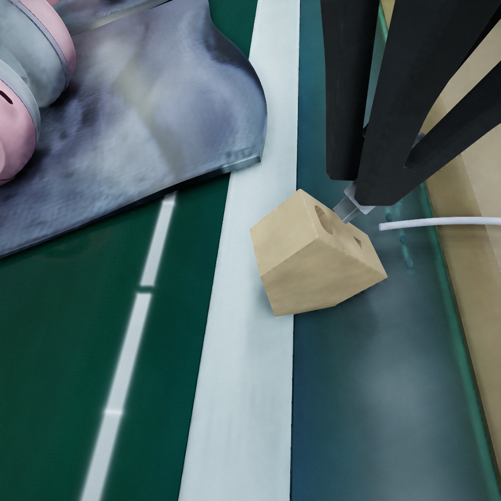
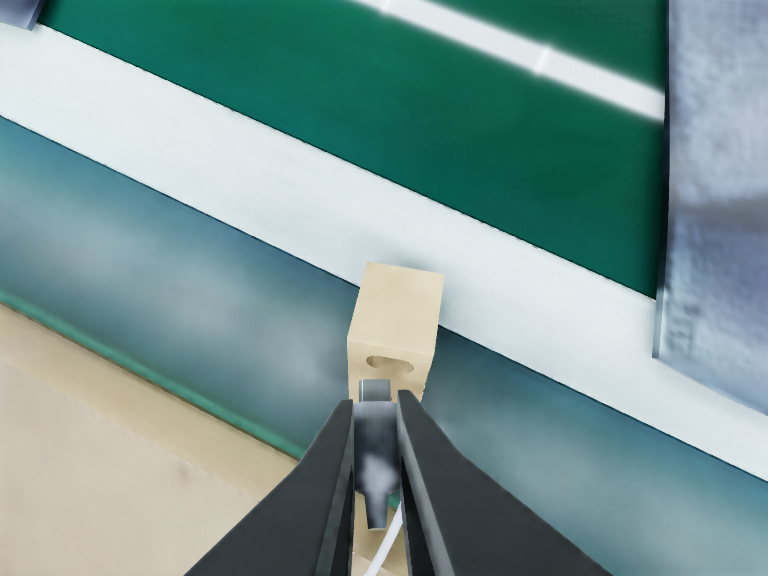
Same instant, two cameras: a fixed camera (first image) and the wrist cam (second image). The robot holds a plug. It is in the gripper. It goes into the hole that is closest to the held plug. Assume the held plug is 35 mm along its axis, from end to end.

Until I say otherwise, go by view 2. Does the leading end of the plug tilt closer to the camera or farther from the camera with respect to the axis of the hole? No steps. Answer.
Closer
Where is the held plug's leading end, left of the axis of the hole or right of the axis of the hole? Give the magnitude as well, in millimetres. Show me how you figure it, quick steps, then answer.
Leading end at [374, 381], hole at [389, 364]
Gap along the axis ≈ 5.7 mm
Pushed straight in, it lands at [378, 361]
Its miss has a component of 11.7 px left
Scale that way ≈ 3.73 px/mm
Offset = 11.7 / 3.73 = 3.1 mm
Answer: 3.1 mm left
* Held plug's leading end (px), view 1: [339, 216]
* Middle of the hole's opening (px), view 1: [323, 219]
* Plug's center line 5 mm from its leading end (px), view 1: [350, 206]
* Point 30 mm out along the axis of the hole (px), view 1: [401, 164]
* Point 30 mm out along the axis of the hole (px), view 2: [367, 480]
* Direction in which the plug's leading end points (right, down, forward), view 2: [-0.03, -0.83, 0.56]
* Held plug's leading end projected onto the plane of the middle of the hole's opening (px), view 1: [325, 225]
